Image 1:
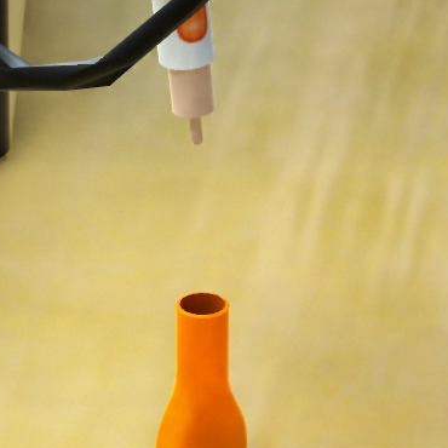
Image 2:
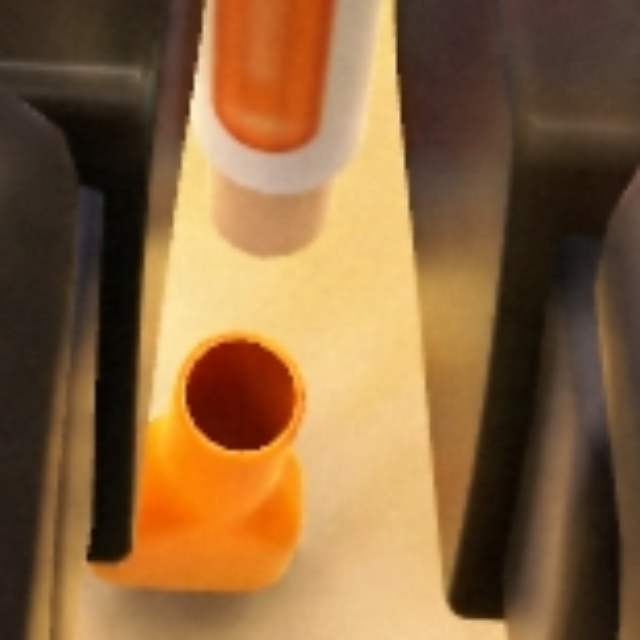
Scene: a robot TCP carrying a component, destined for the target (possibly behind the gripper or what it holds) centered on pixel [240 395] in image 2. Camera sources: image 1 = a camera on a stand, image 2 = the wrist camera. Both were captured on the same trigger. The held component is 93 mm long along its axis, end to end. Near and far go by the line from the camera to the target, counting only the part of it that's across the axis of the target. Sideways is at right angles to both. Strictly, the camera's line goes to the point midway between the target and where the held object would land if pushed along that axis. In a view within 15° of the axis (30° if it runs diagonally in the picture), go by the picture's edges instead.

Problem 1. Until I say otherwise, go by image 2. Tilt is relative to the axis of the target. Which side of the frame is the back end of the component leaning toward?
Left

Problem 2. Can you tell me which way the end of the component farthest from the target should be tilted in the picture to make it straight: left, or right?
Right

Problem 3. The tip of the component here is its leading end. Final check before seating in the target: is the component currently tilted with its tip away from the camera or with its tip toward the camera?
It is tilted with its tip 2° toward the camera.

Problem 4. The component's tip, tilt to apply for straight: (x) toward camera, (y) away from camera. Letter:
y

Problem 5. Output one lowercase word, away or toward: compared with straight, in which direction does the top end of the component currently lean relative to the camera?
away

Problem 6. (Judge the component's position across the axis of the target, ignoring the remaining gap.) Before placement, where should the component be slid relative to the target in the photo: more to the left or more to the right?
It should be slid more to the right.

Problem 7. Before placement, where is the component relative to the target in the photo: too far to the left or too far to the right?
It's too far to the left.

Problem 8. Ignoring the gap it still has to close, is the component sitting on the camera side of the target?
Yes

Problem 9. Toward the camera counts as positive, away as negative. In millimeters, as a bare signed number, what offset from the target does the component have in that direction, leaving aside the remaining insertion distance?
2

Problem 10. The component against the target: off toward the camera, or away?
toward the camera
